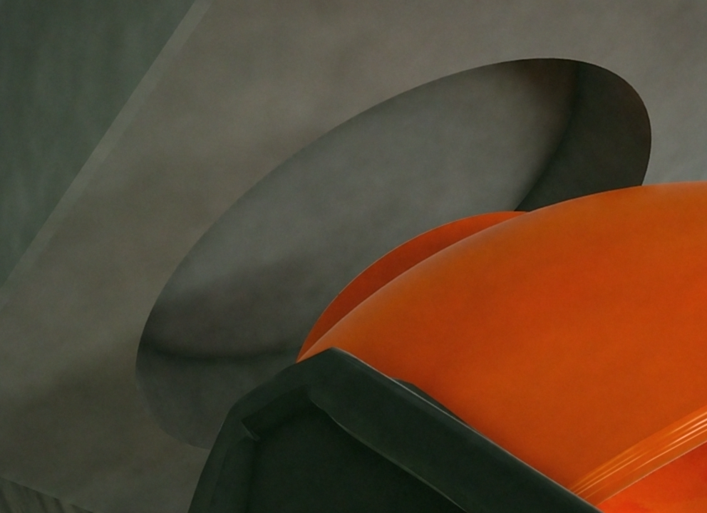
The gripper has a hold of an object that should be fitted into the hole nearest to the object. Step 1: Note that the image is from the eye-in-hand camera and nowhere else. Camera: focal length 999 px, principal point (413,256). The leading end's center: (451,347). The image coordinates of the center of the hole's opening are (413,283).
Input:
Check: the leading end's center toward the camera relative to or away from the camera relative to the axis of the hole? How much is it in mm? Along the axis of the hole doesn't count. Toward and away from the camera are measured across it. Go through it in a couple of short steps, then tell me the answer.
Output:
Leading end at (451,347), hole at (413,283)
Gap along the axis ≈ 14.8 mm
Pushed straight in, it lands at (401,268)
Its miss has a component of 18.9 px toward the camera
Scale that way ≈ 3.14 px/mm
Offset = 18.9 / 3.14 = 6.0 mm
Answer: 6.0 mm toward
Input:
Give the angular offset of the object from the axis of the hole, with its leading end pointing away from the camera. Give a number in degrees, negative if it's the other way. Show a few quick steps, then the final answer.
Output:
If it were straight, the object would be seen about 67° from end-on
It's seen about 53° from end-on
Its back end leans 67 - 53 = 14° toward the camera, so its leading end points away from the camera
Answer: 14
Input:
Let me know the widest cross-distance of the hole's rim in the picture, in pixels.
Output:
586
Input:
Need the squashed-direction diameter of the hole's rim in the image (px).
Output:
279
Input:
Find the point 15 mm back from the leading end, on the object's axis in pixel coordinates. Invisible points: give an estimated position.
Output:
(502,425)
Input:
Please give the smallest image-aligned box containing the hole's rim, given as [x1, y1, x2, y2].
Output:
[135, 58, 651, 451]
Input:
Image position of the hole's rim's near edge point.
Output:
(319,136)
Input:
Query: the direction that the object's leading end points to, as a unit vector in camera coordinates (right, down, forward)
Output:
[-0.41, -0.62, 0.67]
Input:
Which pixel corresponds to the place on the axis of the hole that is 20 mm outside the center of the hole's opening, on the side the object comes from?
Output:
(480,388)
